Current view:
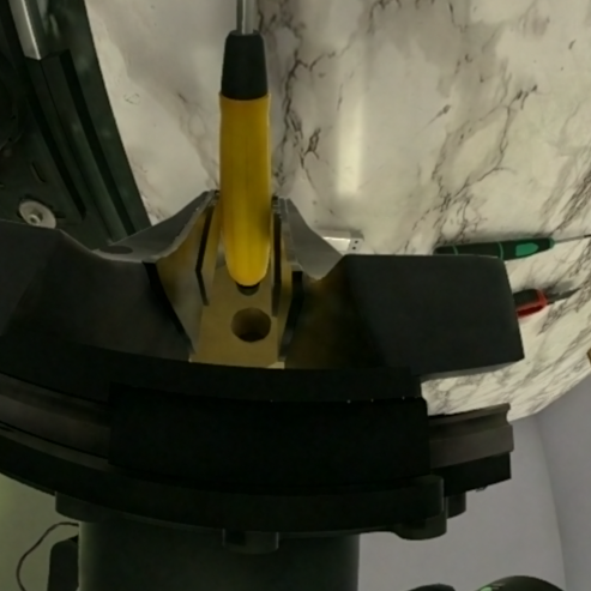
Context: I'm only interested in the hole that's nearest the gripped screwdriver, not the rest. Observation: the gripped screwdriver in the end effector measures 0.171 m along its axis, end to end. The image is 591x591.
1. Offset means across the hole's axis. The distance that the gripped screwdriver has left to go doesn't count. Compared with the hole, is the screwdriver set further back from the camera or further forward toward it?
Further back
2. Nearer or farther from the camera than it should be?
farther
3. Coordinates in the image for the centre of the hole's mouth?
(251, 324)
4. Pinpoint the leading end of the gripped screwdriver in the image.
(248, 289)
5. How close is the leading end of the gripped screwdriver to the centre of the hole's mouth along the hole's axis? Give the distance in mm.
29 mm
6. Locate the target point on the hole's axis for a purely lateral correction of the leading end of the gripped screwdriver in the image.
(249, 295)
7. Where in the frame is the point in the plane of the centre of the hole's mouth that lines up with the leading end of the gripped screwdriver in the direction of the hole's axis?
(249, 319)
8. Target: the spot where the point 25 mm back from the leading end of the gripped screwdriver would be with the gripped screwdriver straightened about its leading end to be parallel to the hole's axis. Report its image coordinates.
(247, 257)
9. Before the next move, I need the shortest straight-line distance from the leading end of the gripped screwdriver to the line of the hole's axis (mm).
3
